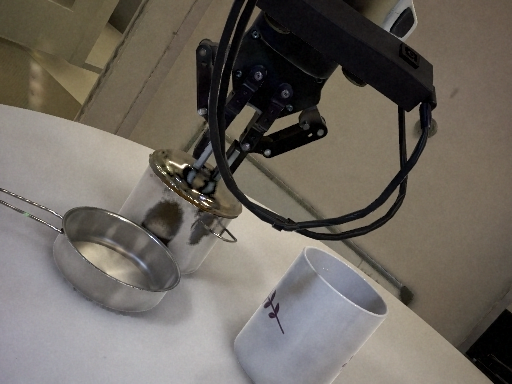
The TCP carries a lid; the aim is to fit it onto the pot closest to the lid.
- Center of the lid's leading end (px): x=198, y=181
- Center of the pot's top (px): x=195, y=185
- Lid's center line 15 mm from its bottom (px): x=207, y=168
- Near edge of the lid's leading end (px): x=188, y=197
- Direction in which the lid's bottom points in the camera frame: [-0.57, 0.77, 0.27]
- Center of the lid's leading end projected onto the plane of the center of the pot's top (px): x=195, y=186
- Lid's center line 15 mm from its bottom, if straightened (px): x=207, y=168
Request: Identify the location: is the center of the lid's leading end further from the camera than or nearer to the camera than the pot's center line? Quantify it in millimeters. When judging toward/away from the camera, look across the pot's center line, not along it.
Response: Can't tell exactly from this view: somewhere between 8.0 mm nearer and 5.0 mm further. A closer look or another angle would help.
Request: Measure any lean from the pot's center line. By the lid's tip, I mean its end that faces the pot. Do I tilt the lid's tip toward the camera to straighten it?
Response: Yes.
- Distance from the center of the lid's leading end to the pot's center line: 0.4 mm
